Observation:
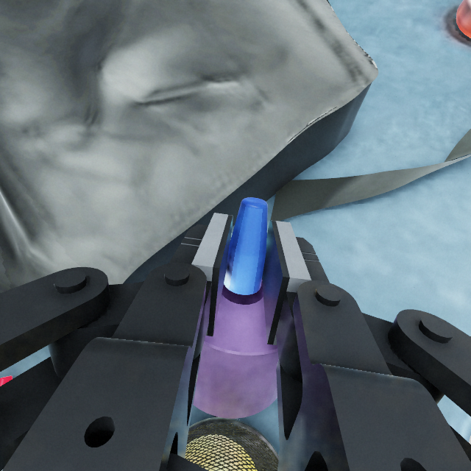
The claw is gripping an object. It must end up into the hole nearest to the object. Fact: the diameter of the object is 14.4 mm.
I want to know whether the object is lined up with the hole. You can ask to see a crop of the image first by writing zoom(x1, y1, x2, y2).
zoom(140, 190, 320, 370)
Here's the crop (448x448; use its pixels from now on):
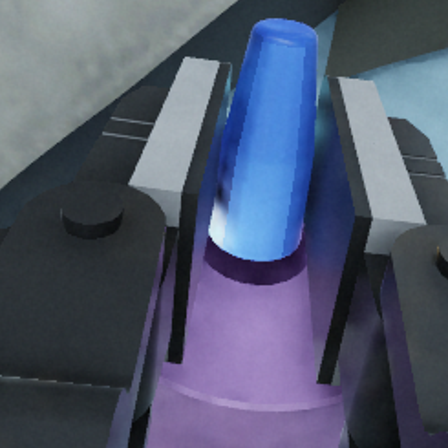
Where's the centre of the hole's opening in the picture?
(254, 240)
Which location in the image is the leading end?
(254, 233)
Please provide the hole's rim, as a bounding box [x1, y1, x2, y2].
[196, 202, 311, 285]
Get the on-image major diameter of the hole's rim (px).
116 px
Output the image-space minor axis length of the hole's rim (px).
82 px
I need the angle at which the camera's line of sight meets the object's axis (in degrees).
55.2 deg
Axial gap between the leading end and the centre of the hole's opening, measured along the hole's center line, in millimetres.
4 mm
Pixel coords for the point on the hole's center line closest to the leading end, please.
(257, 222)
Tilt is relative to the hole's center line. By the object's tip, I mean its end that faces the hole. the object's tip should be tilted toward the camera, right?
no
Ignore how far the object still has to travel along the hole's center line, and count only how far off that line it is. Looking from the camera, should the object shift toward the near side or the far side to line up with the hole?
Far side
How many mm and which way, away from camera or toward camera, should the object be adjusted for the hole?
3 mm away from the camera.
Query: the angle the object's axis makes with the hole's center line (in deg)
8.5 deg
